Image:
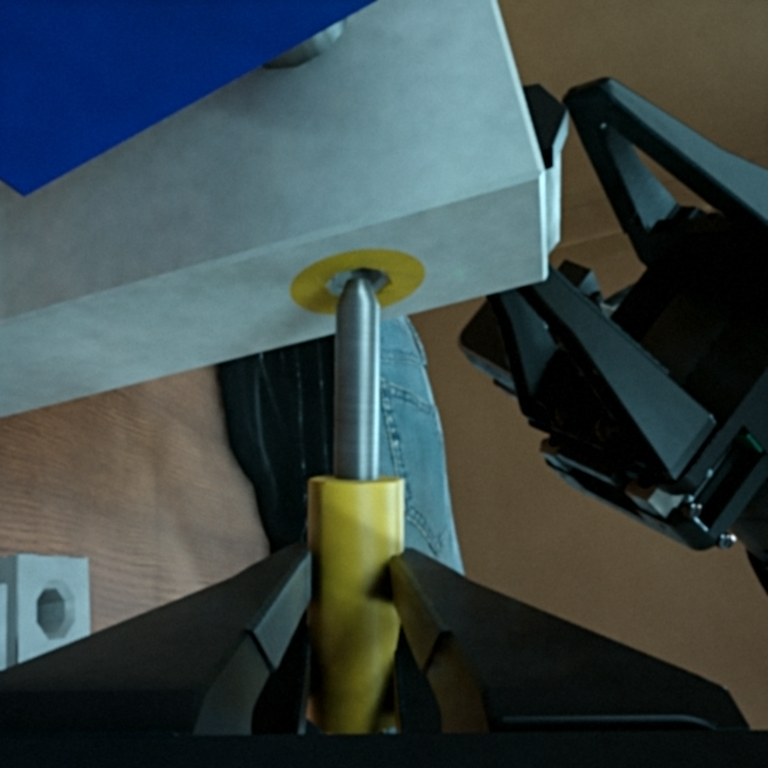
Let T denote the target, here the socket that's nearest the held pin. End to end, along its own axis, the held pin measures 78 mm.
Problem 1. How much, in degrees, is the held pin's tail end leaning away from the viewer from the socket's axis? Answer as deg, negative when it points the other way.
15
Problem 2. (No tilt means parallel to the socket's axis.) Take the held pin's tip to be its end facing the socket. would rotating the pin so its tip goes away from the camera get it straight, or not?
yes
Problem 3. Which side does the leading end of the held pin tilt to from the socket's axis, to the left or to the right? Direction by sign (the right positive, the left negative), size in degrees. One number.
10
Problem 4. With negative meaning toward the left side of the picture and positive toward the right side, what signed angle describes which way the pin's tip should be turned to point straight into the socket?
-10°
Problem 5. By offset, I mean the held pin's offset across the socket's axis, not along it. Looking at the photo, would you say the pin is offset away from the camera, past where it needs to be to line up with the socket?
No
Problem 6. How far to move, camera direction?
4.6 mm away from the camera.
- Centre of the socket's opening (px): [357, 284]
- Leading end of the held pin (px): [357, 279]
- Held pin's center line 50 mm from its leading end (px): [355, 555]
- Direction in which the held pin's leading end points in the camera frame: [0.00, -1.00, 0.05]
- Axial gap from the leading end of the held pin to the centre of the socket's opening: 1.3 mm
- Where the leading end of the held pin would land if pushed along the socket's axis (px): [356, 273]
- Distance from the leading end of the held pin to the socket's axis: 4.6 mm
